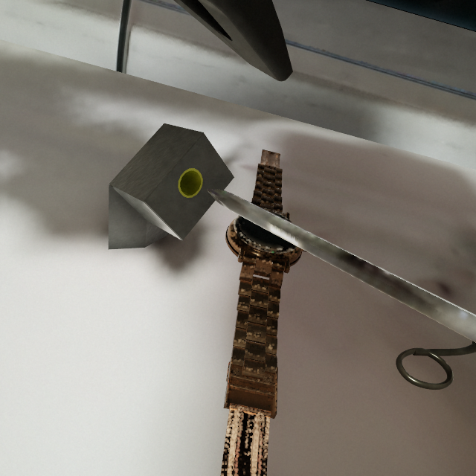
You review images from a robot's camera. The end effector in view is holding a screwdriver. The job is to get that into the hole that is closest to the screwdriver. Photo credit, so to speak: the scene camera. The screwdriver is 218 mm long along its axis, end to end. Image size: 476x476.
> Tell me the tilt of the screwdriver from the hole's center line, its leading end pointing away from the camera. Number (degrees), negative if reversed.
-3.4
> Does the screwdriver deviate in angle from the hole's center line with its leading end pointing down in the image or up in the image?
up
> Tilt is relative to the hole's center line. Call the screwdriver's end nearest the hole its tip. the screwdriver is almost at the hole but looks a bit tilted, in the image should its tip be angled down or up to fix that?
its tip should be angled down.
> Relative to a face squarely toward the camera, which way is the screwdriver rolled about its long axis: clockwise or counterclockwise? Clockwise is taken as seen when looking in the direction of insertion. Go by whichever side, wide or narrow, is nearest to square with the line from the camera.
clockwise
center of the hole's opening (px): (190, 183)
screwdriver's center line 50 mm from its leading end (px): (317, 246)
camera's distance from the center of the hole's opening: 15.4 cm
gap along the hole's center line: 11 mm
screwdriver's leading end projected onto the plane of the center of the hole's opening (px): (190, 183)
